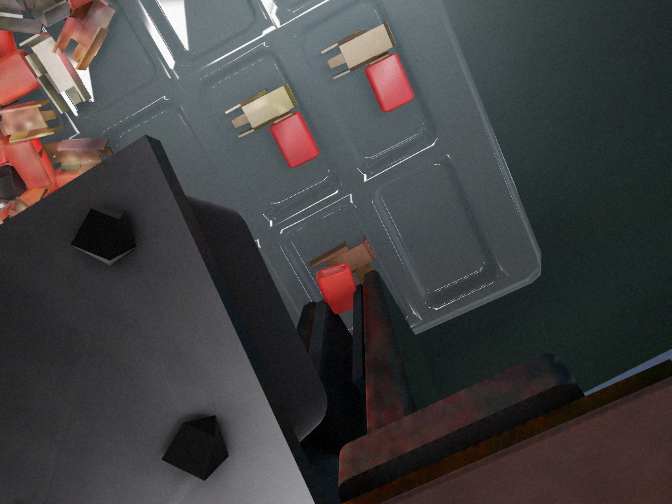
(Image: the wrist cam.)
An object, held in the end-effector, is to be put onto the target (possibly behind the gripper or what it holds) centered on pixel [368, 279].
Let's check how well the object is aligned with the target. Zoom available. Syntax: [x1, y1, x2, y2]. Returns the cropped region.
[260, 180, 420, 340]
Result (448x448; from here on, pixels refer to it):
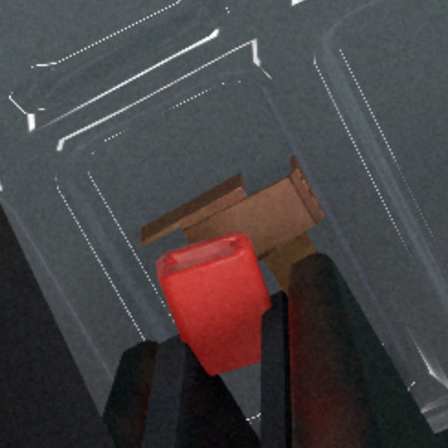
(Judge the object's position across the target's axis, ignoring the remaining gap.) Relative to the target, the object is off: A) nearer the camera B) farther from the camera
A
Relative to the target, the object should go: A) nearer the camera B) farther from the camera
B
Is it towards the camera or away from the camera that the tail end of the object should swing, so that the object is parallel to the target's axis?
Towards
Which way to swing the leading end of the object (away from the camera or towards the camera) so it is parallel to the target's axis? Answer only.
Away
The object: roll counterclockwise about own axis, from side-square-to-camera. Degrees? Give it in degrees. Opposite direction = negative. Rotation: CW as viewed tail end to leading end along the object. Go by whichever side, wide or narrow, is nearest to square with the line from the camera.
9
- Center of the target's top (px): [303, 278]
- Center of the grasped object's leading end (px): [219, 291]
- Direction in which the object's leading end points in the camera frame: [-0.09, -0.51, 0.85]
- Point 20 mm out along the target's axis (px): [324, 378]
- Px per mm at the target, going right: 11.0
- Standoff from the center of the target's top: 1.02 cm
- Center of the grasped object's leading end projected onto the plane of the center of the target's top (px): [215, 245]
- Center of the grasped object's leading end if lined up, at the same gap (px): [313, 326]
